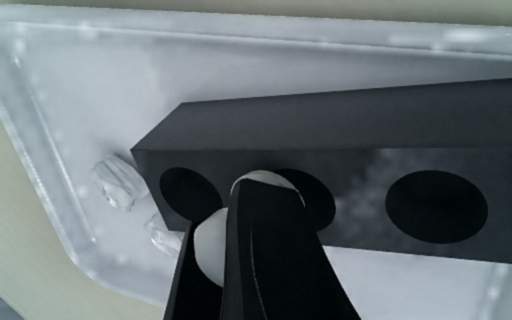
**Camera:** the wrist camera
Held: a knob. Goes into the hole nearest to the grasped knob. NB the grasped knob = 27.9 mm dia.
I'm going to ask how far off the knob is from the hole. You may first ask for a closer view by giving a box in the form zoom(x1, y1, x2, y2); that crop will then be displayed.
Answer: zoom(180, 70, 410, 300)
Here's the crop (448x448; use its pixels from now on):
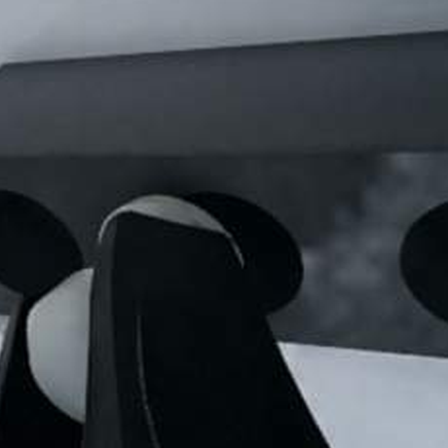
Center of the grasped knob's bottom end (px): x=177, y=257
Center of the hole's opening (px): x=225, y=257
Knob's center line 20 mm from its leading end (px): x=122, y=328
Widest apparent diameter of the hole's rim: 160 px
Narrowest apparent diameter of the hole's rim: 113 px
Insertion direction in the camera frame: [0.38, -0.56, 0.73]
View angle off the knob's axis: 46.6°
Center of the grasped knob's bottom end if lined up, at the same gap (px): x=218, y=269
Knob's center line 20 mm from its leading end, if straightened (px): x=132, y=335
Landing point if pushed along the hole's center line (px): x=184, y=244
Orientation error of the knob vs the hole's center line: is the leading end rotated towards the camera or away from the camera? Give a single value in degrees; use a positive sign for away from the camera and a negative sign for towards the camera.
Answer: 0.3
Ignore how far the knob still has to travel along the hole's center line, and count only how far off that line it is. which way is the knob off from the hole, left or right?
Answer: left
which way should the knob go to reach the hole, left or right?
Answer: right
